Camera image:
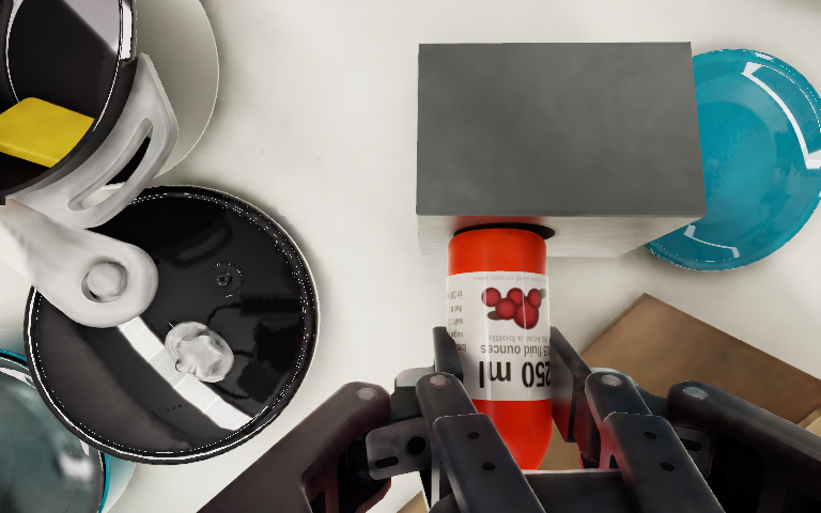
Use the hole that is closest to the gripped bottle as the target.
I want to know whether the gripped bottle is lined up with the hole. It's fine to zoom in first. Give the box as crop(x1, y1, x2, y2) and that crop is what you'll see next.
crop(360, 173, 700, 513)
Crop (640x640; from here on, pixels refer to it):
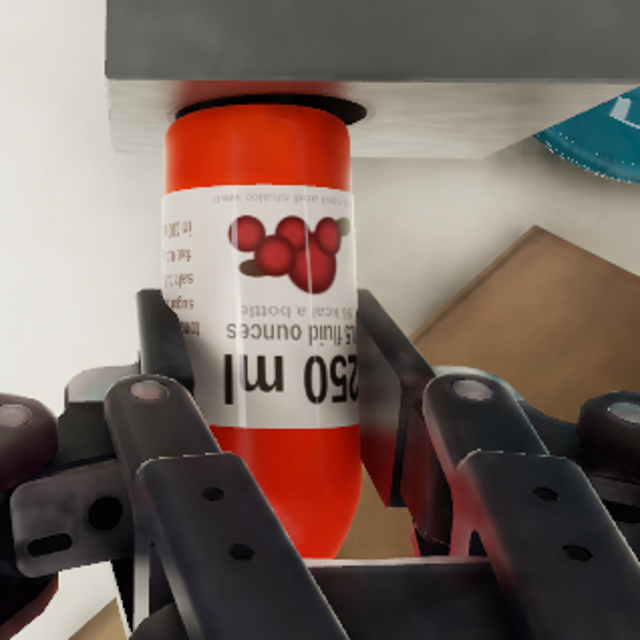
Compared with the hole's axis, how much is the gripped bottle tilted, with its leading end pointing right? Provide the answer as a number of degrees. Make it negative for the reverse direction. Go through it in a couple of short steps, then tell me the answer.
Leading end at (254, 120)
50 mm back along its center line: (259, 399)
If it were straight, that would be at (258, 399)
The difference has a component of 1.1 px right
At about 5.81 px/mm, that's 1.1 / 5.81 = 0.2 mm
Its tail end leans asin(0.2 / 50) = 0° that way
Answer: 0
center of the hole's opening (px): (269, 116)
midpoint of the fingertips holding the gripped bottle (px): (249, 336)
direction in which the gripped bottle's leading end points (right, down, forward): [0.01, -0.98, 0.18]
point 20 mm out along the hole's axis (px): (270, 224)
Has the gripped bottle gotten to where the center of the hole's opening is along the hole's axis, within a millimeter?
yes
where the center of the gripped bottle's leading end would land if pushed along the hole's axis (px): (254, 117)
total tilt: 0°
